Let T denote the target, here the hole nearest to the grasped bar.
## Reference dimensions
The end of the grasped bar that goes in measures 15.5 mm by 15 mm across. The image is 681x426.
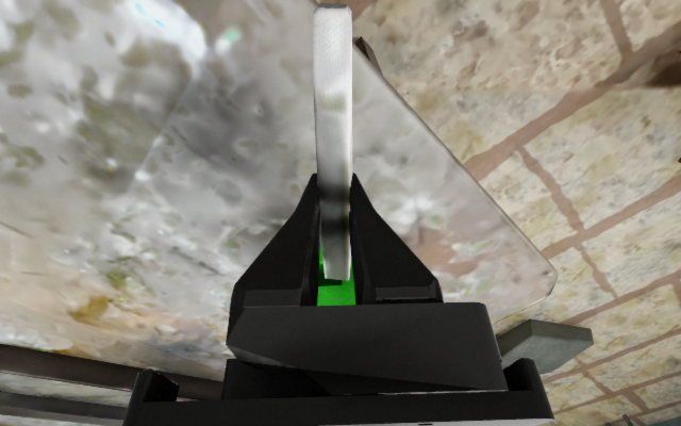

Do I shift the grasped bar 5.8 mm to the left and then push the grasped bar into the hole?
No. Turn the grasped bar 9.4° anticlockwise, as seen from its tail end. Then make that move, and guide it straight in.

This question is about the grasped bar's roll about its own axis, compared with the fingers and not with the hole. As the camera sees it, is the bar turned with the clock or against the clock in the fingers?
with

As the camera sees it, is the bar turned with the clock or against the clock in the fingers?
with

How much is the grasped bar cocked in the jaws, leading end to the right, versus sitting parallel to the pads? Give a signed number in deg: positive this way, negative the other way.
0.8
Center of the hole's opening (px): [329, 273]
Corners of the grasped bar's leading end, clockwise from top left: [327, 257], [351, 259], [349, 281], [324, 279]
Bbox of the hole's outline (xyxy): [315, 260, 343, 286]
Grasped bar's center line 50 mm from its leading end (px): [336, 220]
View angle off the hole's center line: 27.9°
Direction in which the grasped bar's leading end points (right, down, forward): [0.01, 0.62, 0.79]
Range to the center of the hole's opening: 22.4 cm
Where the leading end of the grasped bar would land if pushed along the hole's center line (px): [338, 272]
